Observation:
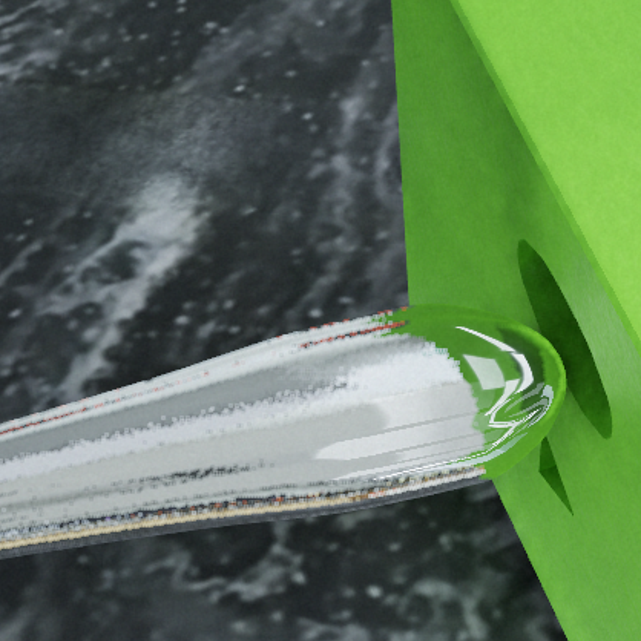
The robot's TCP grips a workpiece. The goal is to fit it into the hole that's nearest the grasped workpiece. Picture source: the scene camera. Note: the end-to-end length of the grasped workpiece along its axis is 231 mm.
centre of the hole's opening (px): (563, 337)
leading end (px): (560, 366)
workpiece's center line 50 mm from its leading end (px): (100, 478)
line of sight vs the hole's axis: 75°
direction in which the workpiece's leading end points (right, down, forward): [0.91, -0.25, 0.31]
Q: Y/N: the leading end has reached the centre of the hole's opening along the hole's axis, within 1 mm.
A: yes
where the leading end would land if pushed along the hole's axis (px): (564, 365)
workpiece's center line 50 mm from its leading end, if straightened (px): (110, 527)
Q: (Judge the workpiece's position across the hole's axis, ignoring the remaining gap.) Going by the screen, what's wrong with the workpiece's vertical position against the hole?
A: It's low
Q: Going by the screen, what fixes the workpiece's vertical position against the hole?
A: Bring it higher
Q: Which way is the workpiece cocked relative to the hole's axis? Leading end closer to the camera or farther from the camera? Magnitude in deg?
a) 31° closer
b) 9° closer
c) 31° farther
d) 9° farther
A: d
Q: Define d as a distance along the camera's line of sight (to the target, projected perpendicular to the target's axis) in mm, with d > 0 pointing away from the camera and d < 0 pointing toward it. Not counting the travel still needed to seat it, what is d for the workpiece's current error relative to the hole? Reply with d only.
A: 3
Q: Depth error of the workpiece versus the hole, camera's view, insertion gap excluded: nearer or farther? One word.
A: farther
